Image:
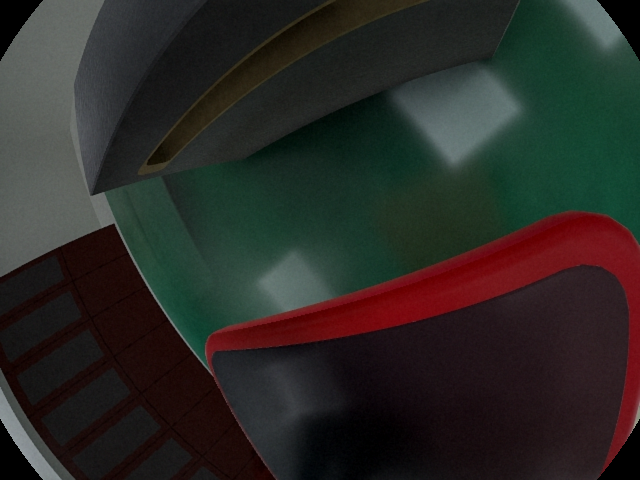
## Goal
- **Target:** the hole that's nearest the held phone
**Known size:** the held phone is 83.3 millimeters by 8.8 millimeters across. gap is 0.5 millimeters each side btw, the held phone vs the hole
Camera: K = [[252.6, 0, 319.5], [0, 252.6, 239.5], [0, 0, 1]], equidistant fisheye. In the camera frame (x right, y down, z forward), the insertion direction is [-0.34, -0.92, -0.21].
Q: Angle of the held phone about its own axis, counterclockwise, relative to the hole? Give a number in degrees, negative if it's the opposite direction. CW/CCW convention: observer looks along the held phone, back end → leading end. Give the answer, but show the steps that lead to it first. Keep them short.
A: Across its leading end, its midline runs from (213,330) to (586,198)
Matched to the hole, that would run from (209,332) to (582,199)
So it's rolled about 2° counterclockwise
=> 2
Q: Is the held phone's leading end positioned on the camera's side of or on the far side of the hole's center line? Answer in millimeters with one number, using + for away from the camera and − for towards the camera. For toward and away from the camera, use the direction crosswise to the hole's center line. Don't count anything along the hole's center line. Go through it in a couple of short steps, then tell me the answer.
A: Leading end at (320,304), hole at (239,83)
Gap along the axis ≈ 41.4 mm
Pushed straight in, it lands at (224,44)
Its miss has a component of 41.2 px towards the camera
Scale that way ≈ 2.78 px/mm
Offset = 41.2 / 2.78 = 14.8 mm
=> -14.8
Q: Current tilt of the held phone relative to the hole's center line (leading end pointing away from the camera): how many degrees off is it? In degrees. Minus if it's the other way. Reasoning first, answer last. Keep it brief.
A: If it were straight, the held phone would be seen about 115° from end-on
It's seen about 97° from end-on
Its back end leans 115 - 97 = 18° towards the camera, so its leading end points away from the camera
=> 18
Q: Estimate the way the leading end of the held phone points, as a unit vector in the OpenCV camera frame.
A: [-0.37, -0.92, 0.12]
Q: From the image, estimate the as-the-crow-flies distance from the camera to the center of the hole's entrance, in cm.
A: 5.5 cm
